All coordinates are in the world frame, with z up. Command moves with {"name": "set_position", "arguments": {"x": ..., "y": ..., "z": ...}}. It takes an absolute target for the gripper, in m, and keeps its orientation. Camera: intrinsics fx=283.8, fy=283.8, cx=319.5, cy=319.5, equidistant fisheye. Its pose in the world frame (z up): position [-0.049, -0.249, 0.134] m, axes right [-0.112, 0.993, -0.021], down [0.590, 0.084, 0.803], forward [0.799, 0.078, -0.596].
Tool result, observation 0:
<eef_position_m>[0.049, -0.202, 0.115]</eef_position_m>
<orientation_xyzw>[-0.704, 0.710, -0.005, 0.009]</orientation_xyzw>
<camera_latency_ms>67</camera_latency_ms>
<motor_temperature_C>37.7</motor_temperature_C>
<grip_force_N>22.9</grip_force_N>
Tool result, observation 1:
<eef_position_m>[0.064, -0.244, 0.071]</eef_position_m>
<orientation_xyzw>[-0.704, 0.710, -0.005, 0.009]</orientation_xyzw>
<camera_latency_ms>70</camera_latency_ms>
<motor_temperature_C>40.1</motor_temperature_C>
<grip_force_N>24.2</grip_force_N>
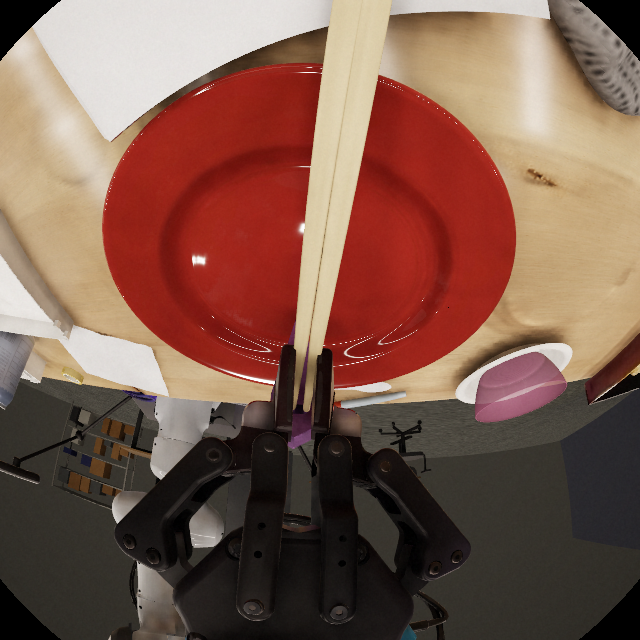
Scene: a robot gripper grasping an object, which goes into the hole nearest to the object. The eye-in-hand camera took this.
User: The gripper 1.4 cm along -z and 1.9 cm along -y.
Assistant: {"name": "set_position", "arguments": {"x": 0.064, "y": -0.263, "z": 0.057}}
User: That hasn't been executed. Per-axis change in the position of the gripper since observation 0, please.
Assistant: [0.015, -0.042, -0.044]
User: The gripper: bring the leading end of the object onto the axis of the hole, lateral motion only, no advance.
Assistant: {"name": "set_position", "arguments": {"x": 0.064, "y": -0.246, "z": 0.070}}
